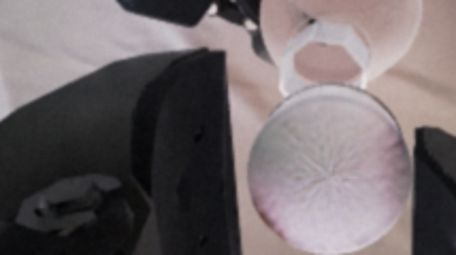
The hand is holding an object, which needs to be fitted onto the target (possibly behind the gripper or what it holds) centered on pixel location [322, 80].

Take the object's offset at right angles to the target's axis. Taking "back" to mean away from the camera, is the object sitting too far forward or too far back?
too far back
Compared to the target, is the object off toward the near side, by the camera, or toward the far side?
Toward the far side, 3 mm.
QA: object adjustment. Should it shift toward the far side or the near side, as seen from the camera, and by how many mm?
Near side, 3 mm
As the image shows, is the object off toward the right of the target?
Yes
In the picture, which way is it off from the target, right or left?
right
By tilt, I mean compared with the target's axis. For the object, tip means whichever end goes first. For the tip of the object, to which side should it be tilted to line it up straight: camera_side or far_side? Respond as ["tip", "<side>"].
["tip", "camera_side"]
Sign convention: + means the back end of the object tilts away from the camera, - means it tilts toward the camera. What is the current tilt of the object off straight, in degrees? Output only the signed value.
-17
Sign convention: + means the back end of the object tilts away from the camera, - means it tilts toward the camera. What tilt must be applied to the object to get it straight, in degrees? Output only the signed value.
+17
